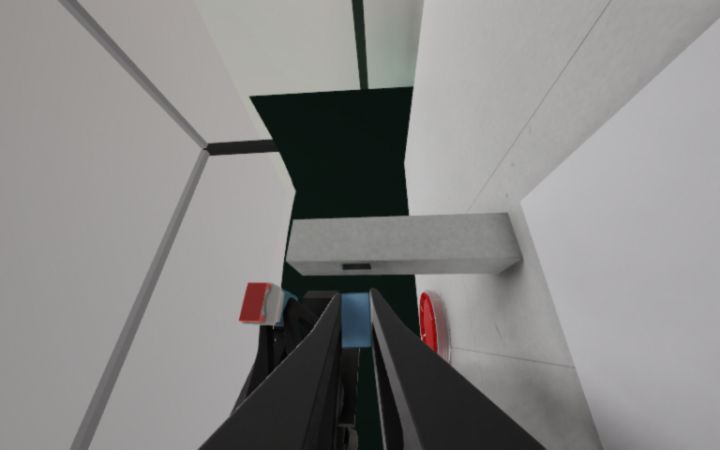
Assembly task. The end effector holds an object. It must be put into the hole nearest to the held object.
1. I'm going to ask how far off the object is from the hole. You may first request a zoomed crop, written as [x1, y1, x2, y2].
[270, 240, 410, 380]
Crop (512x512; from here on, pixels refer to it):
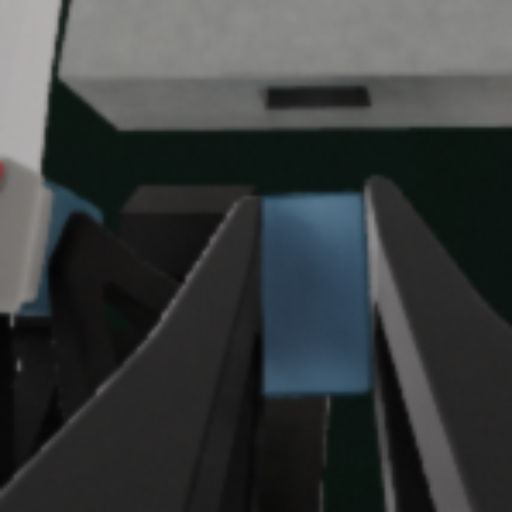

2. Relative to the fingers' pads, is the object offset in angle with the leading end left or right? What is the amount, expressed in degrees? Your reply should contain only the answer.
0.1 deg left

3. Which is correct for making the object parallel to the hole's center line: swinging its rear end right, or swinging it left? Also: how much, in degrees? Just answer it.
3.1 deg left

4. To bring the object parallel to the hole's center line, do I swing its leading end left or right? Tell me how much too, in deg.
3.1 deg right

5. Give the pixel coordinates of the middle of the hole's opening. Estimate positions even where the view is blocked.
x=314, y=98

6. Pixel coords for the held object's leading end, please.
x=313, y=192

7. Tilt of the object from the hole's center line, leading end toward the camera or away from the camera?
toward

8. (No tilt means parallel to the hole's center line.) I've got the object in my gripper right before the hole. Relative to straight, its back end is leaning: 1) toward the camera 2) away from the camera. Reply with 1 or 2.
2

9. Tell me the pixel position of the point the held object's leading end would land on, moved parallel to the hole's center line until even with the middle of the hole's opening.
x=315, y=97

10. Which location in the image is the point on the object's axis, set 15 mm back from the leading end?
x=316, y=315

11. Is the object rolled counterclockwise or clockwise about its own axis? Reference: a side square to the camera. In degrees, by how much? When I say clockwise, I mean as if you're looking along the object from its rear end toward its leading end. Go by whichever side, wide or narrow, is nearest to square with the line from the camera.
6.2 deg counterclockwise

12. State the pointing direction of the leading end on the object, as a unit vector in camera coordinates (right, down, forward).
[-0.03, -0.93, 0.37]

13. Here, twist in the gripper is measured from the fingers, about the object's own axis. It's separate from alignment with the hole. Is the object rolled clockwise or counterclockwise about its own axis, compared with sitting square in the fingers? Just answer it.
counterclockwise

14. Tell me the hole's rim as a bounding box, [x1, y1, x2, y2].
[254, 86, 371, 108]

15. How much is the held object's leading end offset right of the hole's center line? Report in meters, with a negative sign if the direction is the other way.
0.0001

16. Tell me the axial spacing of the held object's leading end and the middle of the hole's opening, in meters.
0.0132
